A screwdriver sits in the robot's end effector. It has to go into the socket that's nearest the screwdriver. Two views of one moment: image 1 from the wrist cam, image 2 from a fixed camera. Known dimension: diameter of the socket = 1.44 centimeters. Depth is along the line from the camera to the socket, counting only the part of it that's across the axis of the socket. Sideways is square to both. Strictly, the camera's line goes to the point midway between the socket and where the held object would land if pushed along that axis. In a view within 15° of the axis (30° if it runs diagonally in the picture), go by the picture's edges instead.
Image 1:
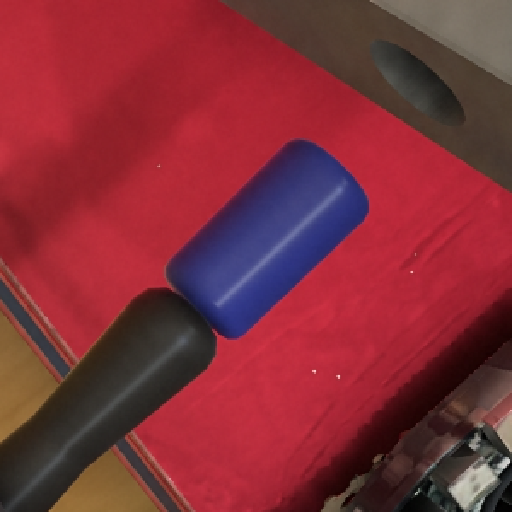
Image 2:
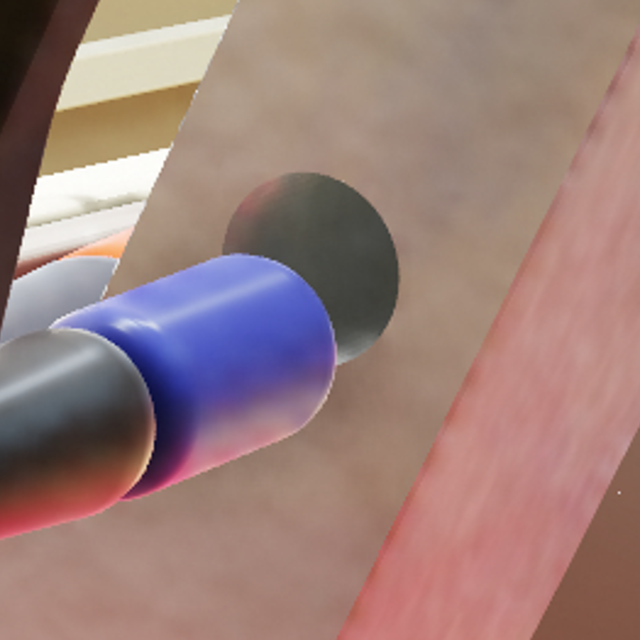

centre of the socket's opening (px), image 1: (416, 84)
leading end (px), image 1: (335, 170)
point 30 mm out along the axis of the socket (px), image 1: (234, 271)
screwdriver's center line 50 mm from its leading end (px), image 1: (47, 457)
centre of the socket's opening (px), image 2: (309, 269)
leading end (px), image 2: (260, 343)
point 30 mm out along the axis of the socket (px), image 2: (113, 345)
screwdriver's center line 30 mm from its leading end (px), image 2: (47, 429)
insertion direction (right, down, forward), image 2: [0.46, -0.15, 0.87]
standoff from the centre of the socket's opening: 13 mm
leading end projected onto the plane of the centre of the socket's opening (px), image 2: (338, 311)
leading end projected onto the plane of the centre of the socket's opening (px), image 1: (411, 92)

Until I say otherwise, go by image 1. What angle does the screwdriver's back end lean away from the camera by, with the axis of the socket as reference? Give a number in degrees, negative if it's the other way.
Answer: 0

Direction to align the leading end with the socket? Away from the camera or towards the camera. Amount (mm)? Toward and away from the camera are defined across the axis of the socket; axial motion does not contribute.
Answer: towards, 4 mm

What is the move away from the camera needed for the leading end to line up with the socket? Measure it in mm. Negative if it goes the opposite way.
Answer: -4

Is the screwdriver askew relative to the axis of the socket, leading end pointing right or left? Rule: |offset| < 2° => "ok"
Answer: ok
